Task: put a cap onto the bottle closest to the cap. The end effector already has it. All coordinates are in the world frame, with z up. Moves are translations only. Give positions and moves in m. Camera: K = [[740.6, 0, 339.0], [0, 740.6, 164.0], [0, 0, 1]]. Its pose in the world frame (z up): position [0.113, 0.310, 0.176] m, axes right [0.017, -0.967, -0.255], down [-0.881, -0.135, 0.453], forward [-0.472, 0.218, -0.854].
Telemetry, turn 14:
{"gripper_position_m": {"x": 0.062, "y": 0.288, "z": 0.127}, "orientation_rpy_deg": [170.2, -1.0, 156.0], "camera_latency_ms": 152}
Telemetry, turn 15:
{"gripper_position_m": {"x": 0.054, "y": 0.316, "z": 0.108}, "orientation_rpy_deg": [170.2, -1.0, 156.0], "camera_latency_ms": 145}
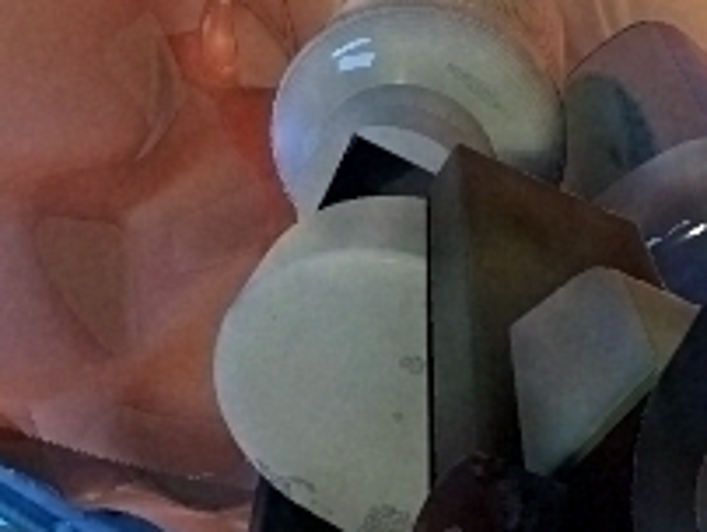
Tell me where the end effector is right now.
{"x": 0.054, "y": 0.316, "z": 0.108}
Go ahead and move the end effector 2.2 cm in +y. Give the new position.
{"x": 0.054, "y": 0.338, "z": 0.108}
